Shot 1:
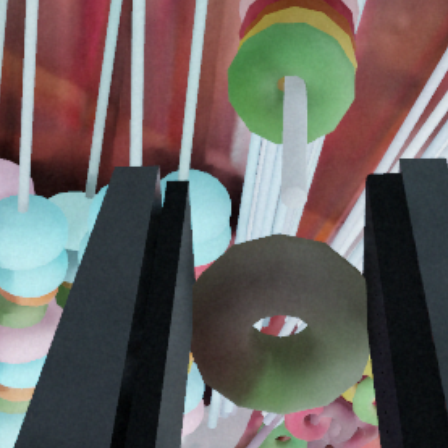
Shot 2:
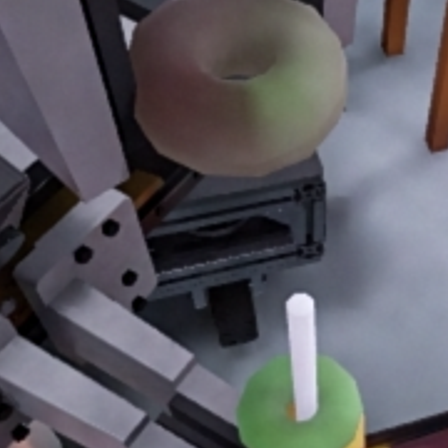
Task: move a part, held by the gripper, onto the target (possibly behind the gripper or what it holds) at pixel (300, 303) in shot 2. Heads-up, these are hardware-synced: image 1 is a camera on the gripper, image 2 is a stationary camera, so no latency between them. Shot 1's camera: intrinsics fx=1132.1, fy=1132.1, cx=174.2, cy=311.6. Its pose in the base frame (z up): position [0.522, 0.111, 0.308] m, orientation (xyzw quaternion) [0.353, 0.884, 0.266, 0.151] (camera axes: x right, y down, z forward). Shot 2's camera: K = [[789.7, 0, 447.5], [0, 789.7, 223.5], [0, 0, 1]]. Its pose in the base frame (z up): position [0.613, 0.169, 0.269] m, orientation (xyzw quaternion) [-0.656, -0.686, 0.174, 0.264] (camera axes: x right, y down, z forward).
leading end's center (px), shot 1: [280, 302]
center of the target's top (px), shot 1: [294, 198]
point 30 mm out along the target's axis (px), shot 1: [296, 349]
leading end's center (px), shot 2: [241, 110]
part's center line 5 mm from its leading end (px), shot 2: [237, 67]
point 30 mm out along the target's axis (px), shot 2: [295, 126]
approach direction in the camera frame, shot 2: [-0.13, 0.58, 0.80]
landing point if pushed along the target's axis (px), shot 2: [260, 284]
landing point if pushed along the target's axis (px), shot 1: [280, 161]
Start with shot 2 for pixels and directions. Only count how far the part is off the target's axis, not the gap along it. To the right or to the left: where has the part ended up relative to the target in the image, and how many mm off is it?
To the left, 4 mm
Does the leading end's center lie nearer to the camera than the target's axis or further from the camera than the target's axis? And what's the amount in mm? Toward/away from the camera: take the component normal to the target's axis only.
3 mm further
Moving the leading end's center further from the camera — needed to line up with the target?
no
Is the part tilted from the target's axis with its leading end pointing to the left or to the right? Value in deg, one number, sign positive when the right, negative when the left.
-1
